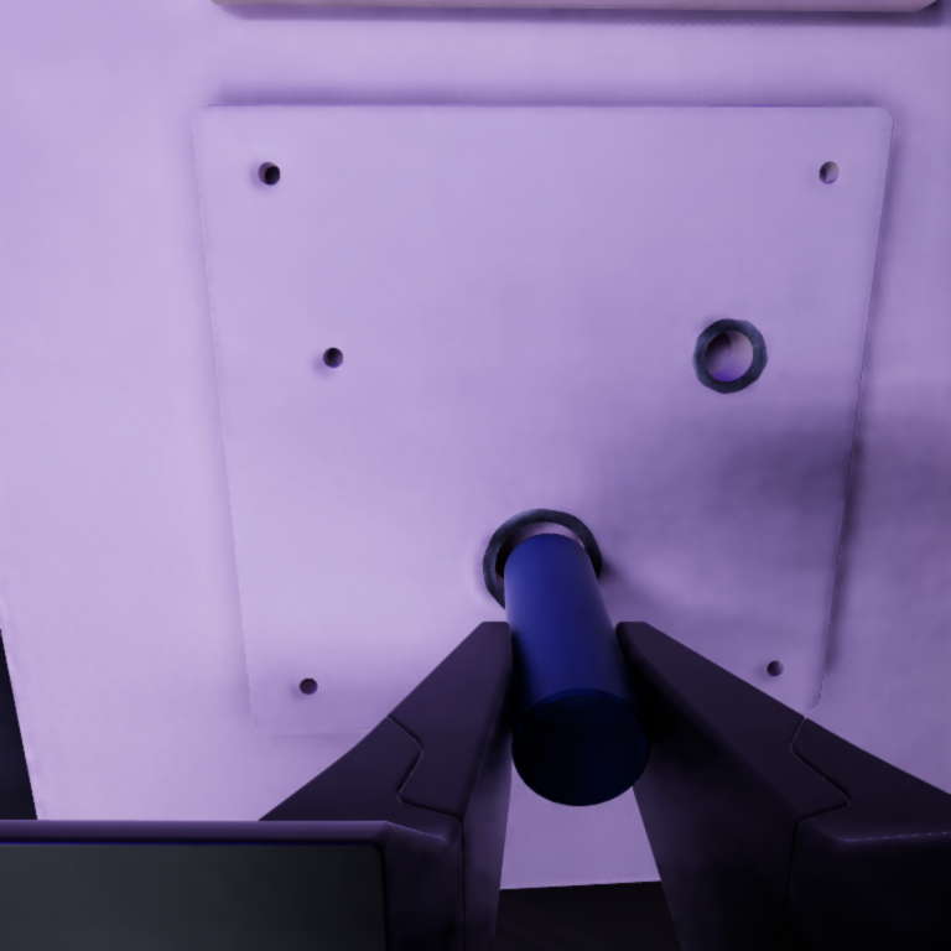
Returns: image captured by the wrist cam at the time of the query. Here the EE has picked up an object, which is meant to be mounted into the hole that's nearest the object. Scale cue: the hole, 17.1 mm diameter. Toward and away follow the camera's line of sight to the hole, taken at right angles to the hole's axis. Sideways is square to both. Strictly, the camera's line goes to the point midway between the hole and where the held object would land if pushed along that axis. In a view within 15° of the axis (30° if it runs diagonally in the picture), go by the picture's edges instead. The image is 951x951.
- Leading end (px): (548, 573)
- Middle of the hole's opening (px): (541, 566)
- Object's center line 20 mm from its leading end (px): (558, 627)
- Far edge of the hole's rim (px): (557, 606)
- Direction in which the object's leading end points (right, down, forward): [0.02, -0.28, 0.96]
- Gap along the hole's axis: 3.1 mm
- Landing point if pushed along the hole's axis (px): (545, 567)
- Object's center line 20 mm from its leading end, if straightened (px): (568, 624)
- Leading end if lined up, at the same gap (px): (544, 573)
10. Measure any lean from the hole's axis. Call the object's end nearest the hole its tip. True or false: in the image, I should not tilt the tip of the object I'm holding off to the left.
False
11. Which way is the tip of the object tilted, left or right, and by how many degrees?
Right, 5 degrees
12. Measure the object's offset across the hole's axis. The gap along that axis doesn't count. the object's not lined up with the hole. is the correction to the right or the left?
to the left
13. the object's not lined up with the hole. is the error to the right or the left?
to the right
